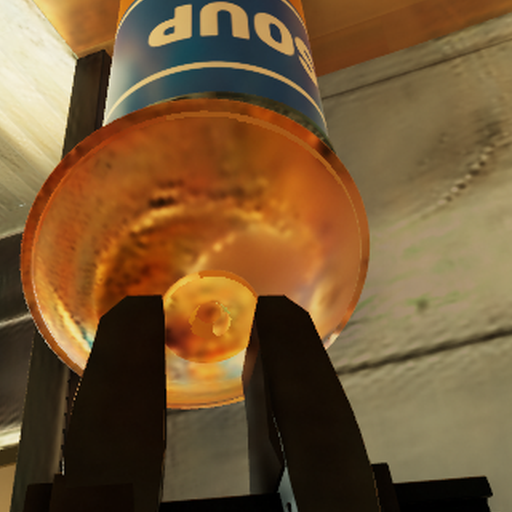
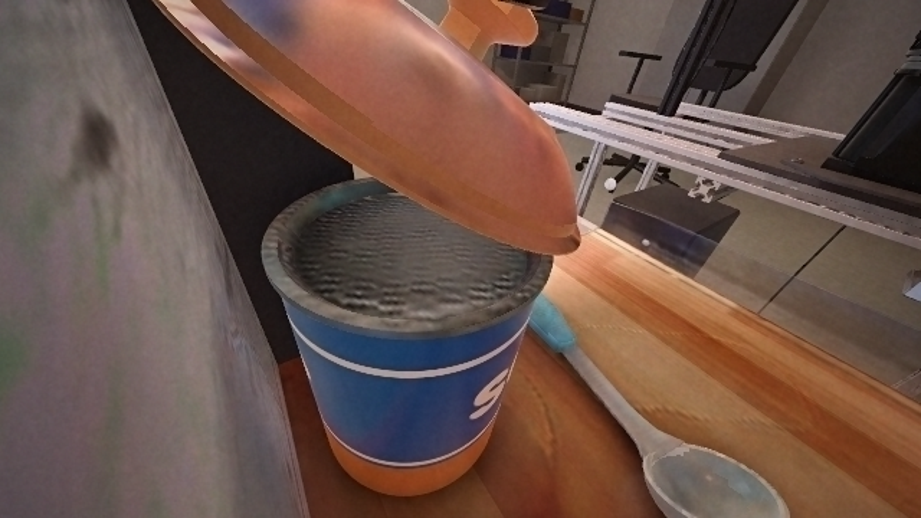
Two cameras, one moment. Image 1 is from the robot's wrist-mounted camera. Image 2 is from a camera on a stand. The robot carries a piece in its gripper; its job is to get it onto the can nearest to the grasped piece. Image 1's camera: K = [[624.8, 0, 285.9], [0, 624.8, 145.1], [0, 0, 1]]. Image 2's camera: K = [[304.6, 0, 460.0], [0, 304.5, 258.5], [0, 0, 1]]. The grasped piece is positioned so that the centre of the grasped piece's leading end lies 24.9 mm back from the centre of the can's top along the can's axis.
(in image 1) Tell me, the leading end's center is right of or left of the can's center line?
left
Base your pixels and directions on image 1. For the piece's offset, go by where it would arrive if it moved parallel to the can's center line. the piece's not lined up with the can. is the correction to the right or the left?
to the right
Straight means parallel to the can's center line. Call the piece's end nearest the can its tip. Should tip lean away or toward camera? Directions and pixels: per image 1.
toward
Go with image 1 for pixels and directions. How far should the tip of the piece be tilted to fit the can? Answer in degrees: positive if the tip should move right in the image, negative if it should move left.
+3°
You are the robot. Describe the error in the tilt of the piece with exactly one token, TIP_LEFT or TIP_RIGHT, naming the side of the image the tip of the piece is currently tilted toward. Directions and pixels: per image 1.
TIP_LEFT
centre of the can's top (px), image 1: (218, 188)
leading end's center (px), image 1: (203, 264)
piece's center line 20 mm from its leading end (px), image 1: (209, 310)
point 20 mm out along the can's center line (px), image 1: (220, 249)
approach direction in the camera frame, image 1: [-0.10, -0.73, 0.68]
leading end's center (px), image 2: (422, 113)
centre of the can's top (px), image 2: (418, 225)
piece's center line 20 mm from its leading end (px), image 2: (478, 12)
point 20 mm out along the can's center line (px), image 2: (420, 142)
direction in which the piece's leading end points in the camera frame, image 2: [-0.56, 0.69, 0.46]
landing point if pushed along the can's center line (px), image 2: (419, 217)
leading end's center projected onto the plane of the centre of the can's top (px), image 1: (202, 186)
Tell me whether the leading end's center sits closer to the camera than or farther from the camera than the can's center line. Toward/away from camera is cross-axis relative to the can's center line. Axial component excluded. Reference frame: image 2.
farther
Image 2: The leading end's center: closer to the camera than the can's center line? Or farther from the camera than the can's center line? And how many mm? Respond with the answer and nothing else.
farther, 4.2 mm
